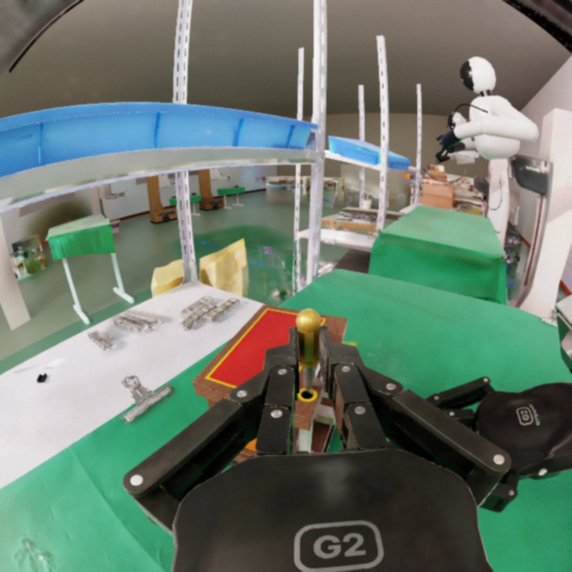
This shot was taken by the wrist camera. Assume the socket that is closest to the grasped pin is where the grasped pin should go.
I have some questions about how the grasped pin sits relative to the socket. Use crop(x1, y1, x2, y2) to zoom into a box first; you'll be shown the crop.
crop(260, 320, 360, 420)
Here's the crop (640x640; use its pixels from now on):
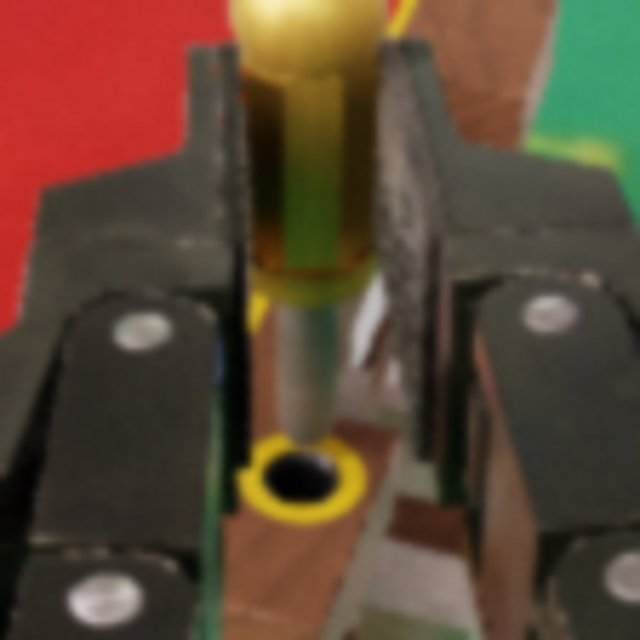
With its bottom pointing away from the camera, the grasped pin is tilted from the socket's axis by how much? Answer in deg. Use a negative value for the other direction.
-1
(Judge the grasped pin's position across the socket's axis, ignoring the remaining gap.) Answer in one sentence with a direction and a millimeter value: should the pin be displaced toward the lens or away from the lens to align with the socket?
It should be displaced 4 mm toward the lens.
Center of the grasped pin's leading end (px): (306, 436)
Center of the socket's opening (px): (301, 476)
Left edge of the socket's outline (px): (266, 475)
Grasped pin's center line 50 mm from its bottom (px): (309, 36)
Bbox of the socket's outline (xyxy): [267, 451, 336, 501]
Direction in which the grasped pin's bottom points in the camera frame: [0.04, 0.91, 0.41]
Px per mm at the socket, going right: 9.7
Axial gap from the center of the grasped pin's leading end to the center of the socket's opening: 2 mm
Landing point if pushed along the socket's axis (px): (305, 448)
